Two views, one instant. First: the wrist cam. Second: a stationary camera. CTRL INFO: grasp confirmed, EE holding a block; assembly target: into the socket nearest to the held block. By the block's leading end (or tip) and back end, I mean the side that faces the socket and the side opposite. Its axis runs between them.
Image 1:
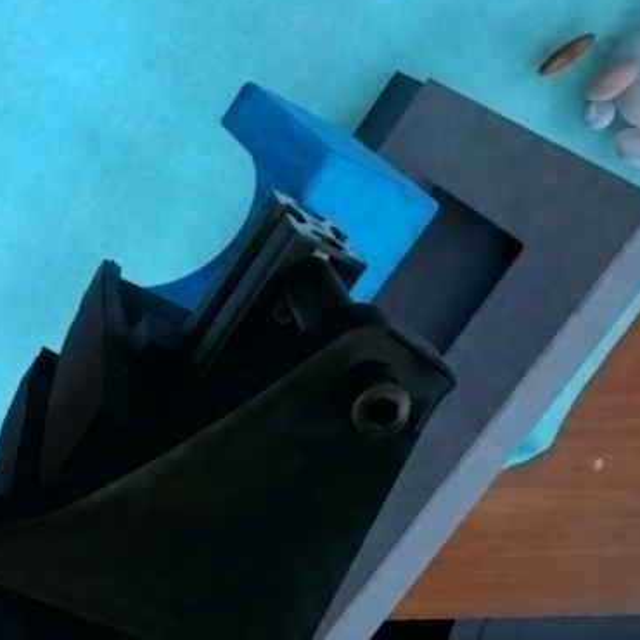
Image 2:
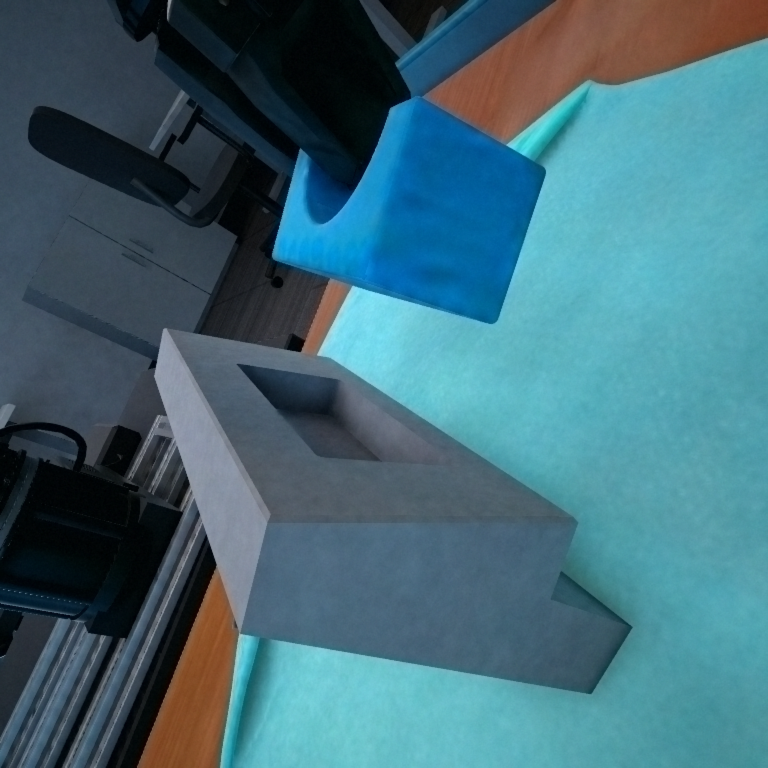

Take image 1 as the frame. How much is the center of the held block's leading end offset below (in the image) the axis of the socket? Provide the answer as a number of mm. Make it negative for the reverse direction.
-0.7
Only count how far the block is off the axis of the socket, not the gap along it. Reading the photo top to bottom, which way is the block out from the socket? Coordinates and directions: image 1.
Toward the top
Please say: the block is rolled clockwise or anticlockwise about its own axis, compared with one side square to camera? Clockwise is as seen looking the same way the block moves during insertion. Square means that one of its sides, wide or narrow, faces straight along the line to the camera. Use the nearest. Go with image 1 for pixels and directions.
clockwise
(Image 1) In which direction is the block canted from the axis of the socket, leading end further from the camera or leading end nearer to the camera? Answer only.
nearer
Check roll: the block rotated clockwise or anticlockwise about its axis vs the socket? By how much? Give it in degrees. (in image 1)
clockwise, 2 degrees
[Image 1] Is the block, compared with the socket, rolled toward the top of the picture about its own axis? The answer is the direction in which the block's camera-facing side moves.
no
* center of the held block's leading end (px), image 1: (303, 285)
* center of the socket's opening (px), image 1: (383, 316)
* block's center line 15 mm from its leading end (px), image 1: (251, 266)
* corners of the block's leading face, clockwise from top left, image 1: (345, 130), (444, 206), (257, 457), (193, 346)
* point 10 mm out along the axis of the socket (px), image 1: (356, 307)
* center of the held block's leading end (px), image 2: (366, 287)
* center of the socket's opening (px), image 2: (332, 407)
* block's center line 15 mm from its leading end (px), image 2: (386, 220)
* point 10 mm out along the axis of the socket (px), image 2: (342, 366)
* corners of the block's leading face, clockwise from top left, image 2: (269, 258), (363, 281), (498, 326), (367, 290)
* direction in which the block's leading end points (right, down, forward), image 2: [-0.30, 0.94, 0.14]
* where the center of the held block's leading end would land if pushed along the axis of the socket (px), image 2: (334, 408)
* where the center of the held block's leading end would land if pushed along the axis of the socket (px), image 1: (383, 313)
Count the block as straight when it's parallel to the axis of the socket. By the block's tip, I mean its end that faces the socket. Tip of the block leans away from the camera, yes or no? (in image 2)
No
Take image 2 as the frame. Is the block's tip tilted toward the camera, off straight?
Yes.
